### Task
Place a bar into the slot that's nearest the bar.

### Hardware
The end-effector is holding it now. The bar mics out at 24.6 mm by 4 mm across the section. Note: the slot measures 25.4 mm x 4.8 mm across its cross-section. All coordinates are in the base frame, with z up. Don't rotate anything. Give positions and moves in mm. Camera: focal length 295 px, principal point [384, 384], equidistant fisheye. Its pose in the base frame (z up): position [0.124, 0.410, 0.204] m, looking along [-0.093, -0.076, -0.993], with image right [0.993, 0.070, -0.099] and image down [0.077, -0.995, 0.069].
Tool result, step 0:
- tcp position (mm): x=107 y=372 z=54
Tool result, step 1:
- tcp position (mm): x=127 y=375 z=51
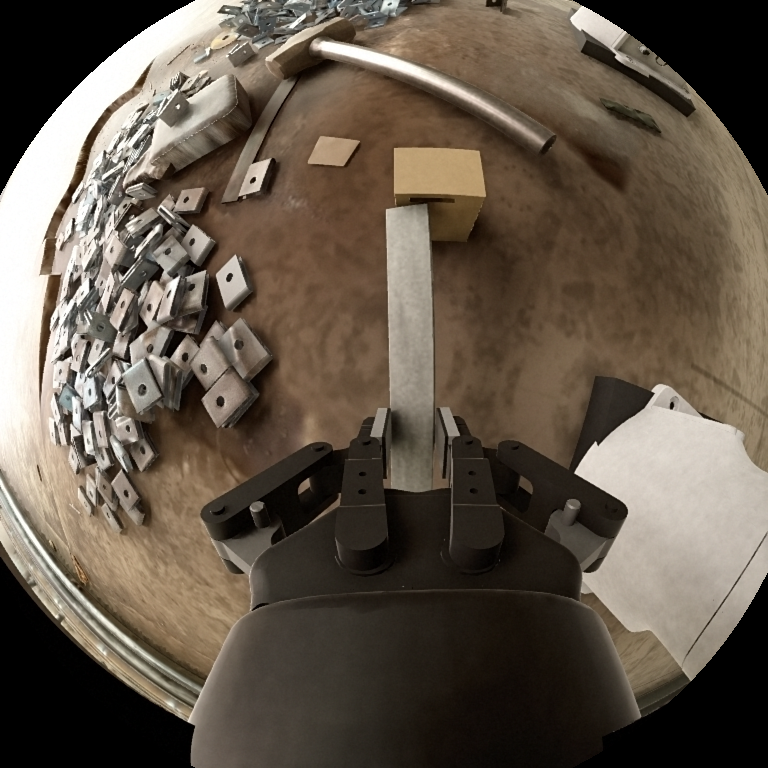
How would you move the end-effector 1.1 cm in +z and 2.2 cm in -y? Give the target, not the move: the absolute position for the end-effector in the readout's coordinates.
x=127 y=353 z=62
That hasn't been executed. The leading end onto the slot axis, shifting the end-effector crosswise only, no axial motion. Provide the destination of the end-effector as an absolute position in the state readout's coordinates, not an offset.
x=141 y=376 z=57
